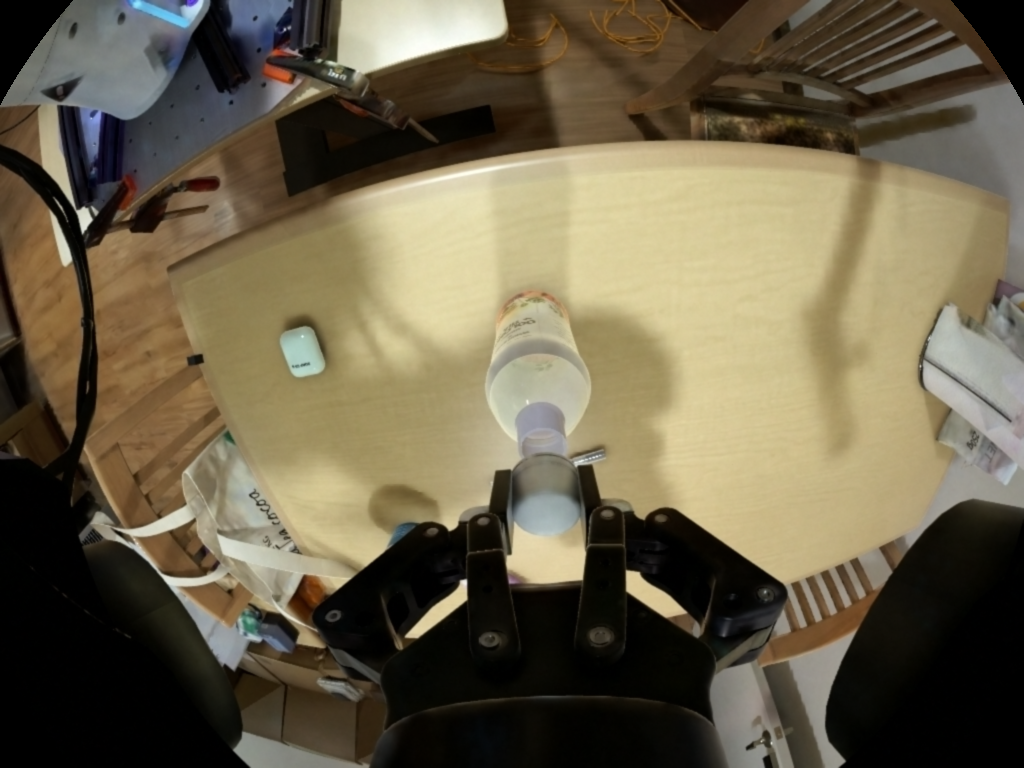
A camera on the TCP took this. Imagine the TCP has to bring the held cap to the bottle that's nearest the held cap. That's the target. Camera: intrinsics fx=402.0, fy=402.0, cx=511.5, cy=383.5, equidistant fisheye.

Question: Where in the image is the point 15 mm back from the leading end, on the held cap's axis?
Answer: [544, 500]

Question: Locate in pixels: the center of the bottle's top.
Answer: [543, 448]

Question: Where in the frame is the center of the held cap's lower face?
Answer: [544, 477]

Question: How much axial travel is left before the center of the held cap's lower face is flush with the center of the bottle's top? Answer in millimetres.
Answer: 18.6 mm

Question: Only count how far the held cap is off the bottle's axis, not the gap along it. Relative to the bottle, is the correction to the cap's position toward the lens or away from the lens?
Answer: Toward the lens

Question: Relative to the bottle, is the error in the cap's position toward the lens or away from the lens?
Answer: Away from the lens

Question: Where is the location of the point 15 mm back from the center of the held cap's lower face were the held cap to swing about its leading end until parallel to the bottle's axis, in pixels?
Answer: [545, 499]

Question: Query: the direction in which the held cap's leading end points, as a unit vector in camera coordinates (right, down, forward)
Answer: [0.04, -0.47, 0.88]

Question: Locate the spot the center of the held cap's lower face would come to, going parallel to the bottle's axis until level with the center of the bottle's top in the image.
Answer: [542, 453]

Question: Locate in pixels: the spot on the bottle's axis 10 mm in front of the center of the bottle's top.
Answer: [543, 460]

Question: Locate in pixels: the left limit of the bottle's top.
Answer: [517, 450]

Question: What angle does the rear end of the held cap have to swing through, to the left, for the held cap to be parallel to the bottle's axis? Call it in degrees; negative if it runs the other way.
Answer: -1

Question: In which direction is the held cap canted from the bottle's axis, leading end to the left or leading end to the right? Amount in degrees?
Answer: Right, 1°
